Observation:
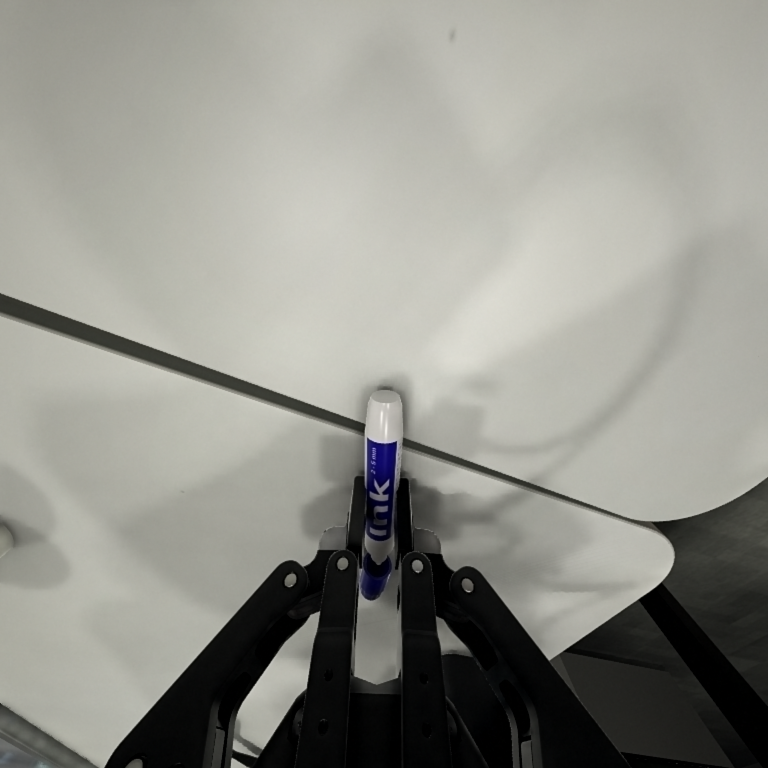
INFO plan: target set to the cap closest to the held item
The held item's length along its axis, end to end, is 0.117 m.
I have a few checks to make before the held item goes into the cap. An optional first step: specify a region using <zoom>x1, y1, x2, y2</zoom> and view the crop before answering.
<zoom>330, 510, 430, 610</zoom>
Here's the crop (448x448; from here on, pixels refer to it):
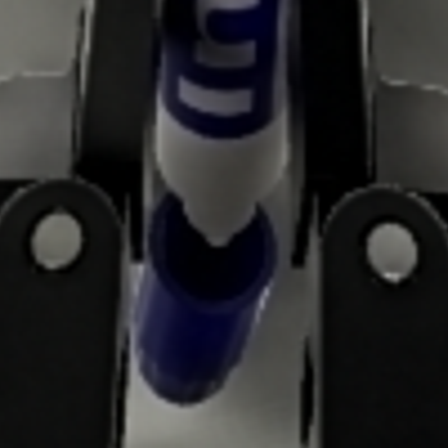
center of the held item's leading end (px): (218, 231)
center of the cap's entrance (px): (212, 242)
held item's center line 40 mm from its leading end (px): (227, 33)
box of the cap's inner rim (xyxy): [160, 189, 264, 300]
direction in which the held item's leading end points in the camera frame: [-0.04, 0.90, 0.42]
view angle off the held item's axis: 31 degrees
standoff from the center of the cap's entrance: 2.9 mm
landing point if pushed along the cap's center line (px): (214, 243)
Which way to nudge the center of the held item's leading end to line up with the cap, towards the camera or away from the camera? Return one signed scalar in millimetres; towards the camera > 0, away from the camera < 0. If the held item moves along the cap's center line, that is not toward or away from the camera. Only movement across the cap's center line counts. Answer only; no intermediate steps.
0.0
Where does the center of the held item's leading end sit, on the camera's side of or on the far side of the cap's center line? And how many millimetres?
0.0 mm
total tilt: 8 degrees
